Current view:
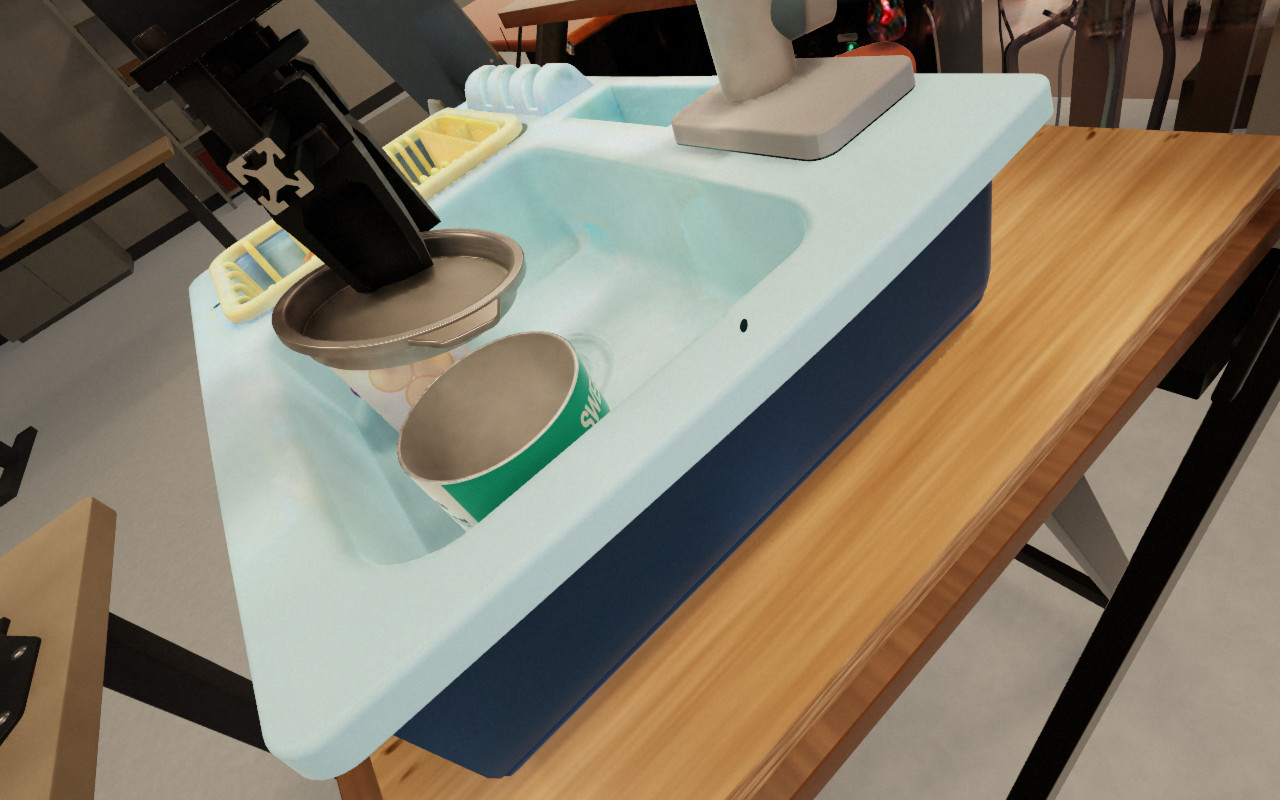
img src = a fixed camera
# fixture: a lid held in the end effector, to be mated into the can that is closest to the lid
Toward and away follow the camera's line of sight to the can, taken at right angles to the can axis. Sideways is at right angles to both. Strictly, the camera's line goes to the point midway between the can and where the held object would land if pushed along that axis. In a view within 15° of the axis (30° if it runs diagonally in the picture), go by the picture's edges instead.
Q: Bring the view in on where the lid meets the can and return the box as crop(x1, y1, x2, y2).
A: crop(210, 120, 630, 540)
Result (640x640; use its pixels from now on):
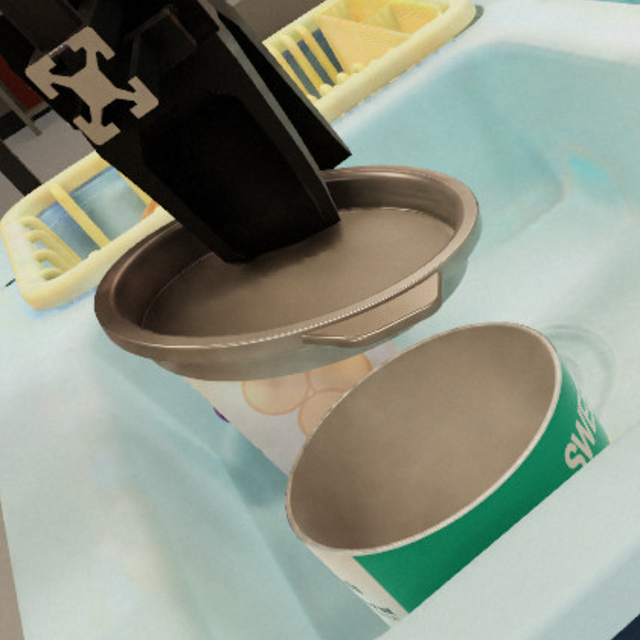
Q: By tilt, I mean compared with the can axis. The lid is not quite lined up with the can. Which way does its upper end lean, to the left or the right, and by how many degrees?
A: To the right, 16°
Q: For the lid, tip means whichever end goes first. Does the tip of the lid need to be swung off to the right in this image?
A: Yes.
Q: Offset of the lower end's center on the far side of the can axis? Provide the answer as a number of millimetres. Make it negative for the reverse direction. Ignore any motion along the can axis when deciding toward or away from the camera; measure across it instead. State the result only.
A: 0.4
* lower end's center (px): (310, 289)
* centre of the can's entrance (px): (420, 426)
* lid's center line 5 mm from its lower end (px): (299, 262)
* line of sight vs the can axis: 58 deg
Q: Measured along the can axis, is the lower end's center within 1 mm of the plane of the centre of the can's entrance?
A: no
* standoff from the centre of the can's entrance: 34.6 mm
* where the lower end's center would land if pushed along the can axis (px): (419, 425)
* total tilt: 16 deg
